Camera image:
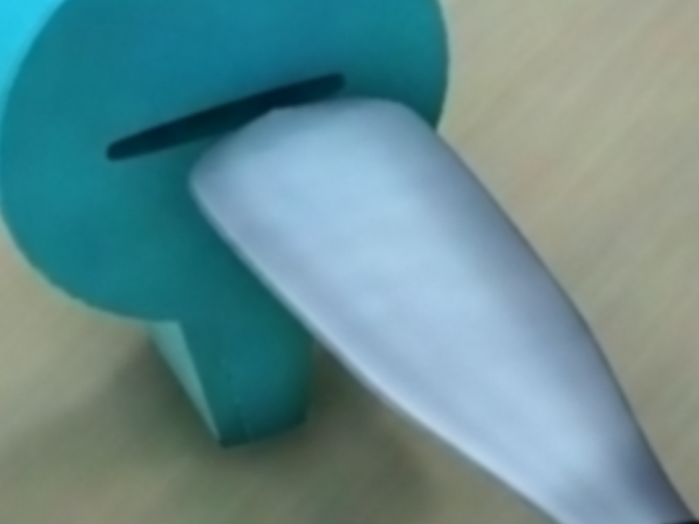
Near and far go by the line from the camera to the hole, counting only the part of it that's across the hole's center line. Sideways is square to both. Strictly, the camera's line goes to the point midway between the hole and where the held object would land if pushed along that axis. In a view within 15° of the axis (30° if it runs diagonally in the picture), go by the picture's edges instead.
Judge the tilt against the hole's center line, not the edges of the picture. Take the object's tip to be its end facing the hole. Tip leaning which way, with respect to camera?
Toward the camera.

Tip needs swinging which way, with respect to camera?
Away from the camera.

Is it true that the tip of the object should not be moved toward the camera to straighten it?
Yes

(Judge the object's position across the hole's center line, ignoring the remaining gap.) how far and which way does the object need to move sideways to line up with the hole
4 mm left

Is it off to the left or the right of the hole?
right

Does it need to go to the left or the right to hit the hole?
left
